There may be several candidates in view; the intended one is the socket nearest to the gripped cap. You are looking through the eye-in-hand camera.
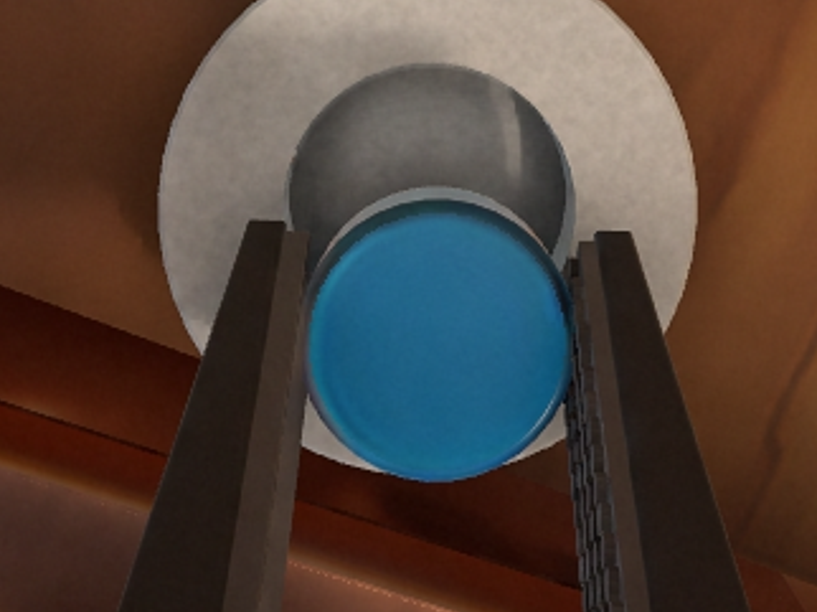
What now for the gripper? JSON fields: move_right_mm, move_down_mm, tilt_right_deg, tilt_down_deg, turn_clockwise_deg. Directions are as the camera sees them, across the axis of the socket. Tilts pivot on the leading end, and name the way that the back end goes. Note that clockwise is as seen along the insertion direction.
{"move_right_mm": -0.7, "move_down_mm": -12.8, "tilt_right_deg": 1, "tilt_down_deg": 4, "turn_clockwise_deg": 0}
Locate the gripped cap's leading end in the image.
[435, 313]
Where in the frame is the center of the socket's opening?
[429, 209]
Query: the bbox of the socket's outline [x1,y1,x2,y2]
[282, 62, 575, 354]
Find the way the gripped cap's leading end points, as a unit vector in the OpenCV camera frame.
[-0.03, 0.04, 1.00]
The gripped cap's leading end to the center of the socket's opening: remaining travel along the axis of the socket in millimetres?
Can't tell exactly when looking along the axis: about 0 to 9 mm. A look from the side would settle it.
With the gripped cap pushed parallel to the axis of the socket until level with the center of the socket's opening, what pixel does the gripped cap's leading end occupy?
[435, 308]
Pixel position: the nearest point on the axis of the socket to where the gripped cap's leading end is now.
[430, 213]
